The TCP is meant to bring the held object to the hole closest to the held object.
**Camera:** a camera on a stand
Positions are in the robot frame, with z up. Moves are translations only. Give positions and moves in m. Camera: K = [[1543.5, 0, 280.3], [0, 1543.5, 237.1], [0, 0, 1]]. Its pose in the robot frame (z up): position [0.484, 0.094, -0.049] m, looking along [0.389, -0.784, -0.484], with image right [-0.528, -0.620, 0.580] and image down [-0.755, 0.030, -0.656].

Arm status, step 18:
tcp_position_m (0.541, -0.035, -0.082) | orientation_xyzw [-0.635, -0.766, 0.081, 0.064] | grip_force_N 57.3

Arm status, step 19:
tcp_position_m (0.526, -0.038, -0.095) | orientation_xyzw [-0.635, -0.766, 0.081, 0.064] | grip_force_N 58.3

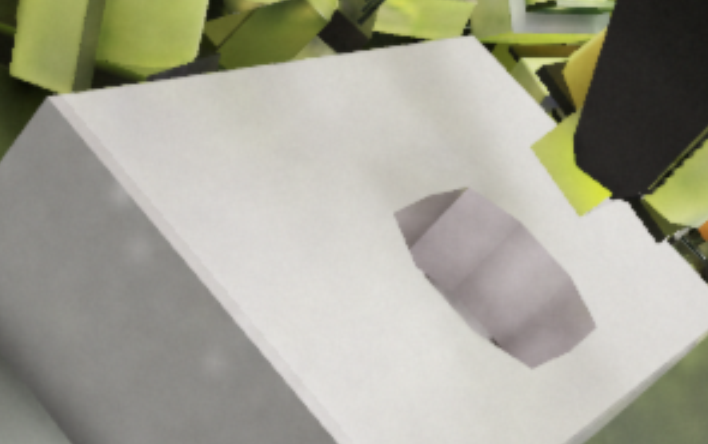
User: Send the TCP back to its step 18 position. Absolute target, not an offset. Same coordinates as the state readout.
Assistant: (0.541, -0.035, -0.082)

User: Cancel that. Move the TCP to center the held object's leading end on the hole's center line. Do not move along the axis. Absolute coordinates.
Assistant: (0.526, -0.039, -0.095)

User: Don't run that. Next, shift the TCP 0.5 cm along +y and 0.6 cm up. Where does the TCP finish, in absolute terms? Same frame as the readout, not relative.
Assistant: (0.526, -0.033, -0.089)
